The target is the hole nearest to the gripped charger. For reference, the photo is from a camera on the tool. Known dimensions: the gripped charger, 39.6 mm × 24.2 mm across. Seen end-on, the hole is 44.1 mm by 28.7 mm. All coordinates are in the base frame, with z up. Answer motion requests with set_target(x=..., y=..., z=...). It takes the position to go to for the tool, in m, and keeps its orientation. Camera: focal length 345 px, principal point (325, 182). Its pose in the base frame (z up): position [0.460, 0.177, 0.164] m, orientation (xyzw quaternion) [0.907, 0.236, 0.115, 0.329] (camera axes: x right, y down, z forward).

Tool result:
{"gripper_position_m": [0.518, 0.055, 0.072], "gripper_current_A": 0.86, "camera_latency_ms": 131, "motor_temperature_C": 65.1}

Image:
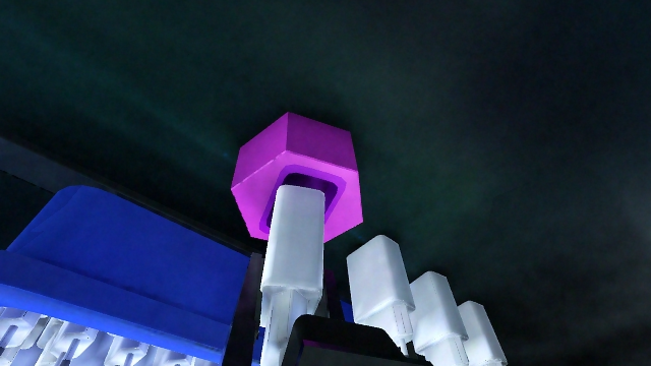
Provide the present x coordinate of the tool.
0.518
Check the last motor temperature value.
65.1 C
